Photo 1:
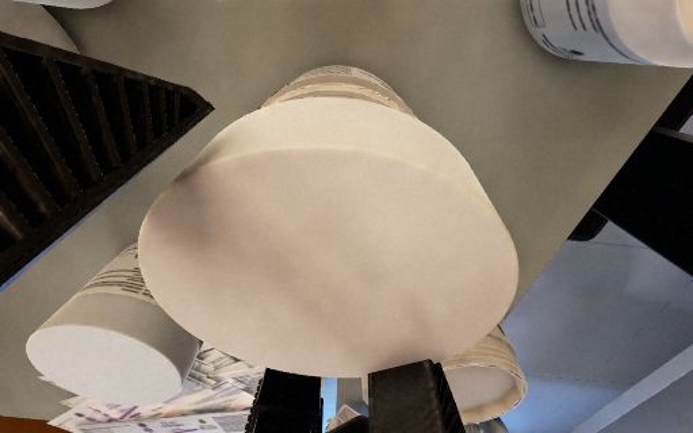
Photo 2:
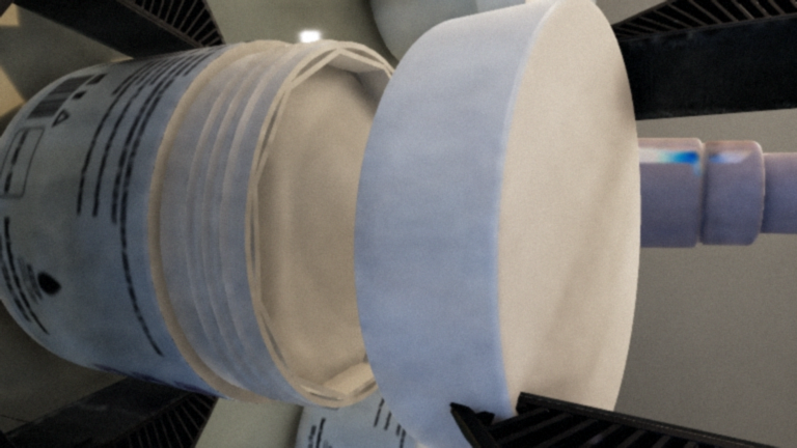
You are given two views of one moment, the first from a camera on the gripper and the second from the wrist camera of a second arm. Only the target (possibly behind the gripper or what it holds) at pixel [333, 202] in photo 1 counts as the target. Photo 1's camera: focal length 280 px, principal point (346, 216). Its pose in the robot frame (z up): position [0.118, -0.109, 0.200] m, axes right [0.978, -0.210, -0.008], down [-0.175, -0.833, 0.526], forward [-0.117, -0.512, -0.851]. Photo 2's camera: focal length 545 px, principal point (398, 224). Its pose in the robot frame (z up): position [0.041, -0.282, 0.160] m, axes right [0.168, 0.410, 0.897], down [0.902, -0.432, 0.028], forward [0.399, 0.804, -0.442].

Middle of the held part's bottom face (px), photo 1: (334, 243)
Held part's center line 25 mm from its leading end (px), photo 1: (328, 305)
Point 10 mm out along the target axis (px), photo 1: (332, 213)
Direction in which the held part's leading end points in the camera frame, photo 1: [0.04, -0.64, 0.77]
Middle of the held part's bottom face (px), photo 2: (484, 234)
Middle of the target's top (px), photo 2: (366, 225)
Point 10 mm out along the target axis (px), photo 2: (400, 226)
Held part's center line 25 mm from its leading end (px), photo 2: (588, 239)
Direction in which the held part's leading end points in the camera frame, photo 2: [-0.82, -0.03, 0.57]
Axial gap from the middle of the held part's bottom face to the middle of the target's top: 32 mm
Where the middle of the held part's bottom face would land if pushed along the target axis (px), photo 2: (369, 230)
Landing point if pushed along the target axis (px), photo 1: (337, 200)
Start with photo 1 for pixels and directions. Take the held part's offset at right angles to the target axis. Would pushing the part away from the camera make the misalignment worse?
No
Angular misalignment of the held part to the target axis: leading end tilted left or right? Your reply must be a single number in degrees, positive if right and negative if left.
1
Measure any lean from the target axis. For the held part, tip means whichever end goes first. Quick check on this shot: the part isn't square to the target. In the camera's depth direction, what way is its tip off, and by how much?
Toward the camera, 8°
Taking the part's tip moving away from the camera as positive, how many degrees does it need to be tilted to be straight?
8°
